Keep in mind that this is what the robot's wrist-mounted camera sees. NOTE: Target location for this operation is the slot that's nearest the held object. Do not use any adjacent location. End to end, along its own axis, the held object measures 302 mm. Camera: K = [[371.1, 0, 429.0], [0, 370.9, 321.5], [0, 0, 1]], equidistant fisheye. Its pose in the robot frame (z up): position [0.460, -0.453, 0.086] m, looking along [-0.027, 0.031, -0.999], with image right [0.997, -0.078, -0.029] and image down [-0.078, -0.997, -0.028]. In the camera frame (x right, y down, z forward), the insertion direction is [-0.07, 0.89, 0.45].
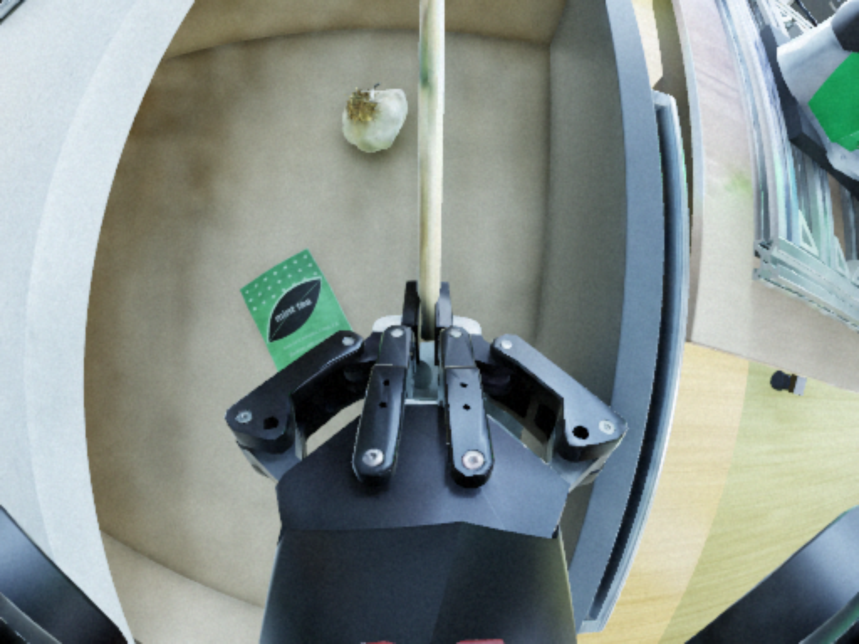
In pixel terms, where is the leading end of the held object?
(428, 335)
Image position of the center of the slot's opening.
(420, 373)
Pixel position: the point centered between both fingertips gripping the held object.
(427, 298)
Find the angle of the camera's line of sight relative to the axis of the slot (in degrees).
55.1 degrees
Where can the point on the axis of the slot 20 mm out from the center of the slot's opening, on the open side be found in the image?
(422, 338)
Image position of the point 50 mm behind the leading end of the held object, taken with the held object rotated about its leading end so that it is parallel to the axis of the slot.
(436, 231)
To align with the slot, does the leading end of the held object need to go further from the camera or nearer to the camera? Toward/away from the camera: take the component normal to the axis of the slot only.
Nearer
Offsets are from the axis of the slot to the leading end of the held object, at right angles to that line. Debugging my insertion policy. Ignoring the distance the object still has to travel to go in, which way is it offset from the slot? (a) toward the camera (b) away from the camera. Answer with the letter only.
b
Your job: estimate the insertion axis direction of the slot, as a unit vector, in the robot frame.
[-0.16, -0.87, -0.47]
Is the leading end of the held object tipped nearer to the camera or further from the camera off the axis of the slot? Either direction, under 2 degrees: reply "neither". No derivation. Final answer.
Nearer
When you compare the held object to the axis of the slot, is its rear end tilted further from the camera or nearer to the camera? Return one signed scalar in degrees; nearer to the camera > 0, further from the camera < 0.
-7.9
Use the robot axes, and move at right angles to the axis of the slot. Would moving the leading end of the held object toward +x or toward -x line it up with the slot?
-x
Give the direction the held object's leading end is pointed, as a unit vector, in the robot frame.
[-0.09, -0.93, -0.35]
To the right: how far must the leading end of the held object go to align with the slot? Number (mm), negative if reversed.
-2
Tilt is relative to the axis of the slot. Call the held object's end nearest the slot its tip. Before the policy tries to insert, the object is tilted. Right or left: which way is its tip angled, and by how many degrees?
Right, 3.8 degrees
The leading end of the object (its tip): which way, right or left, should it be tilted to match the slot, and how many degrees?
Left, 3.8°
